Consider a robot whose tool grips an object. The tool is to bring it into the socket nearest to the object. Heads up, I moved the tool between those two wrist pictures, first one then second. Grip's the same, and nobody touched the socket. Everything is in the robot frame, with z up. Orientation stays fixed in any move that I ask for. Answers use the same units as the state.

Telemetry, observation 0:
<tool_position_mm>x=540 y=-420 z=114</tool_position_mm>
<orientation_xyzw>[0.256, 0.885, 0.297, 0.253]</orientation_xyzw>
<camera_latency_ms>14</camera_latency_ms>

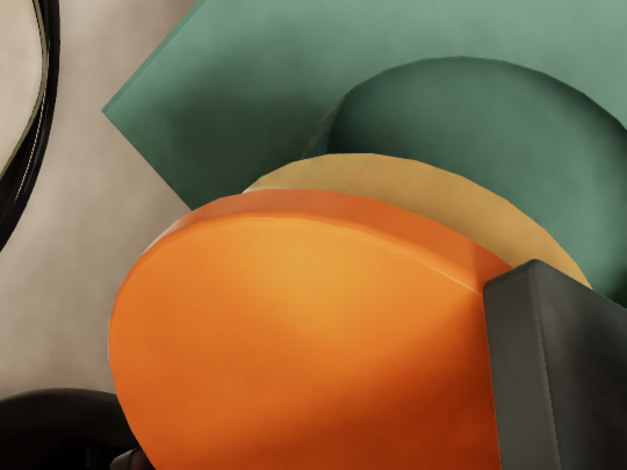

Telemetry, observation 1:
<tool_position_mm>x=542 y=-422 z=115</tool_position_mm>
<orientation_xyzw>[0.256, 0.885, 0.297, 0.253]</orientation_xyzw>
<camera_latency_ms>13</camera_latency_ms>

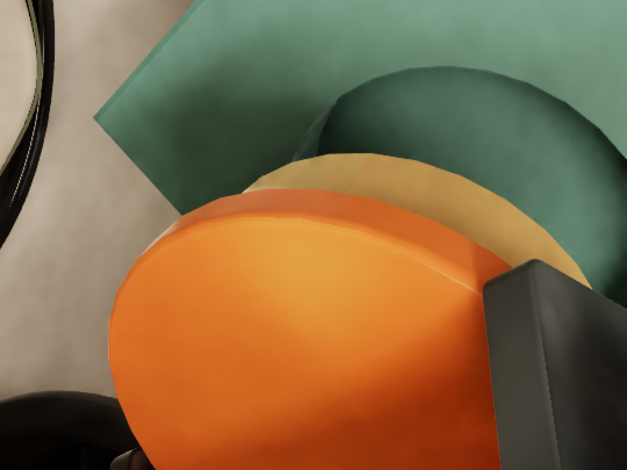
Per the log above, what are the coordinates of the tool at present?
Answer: x=542 y=-422 z=115
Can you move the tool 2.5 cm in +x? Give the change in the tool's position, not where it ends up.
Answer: x=25 y=0 z=0
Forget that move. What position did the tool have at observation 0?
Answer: x=540 y=-420 z=114
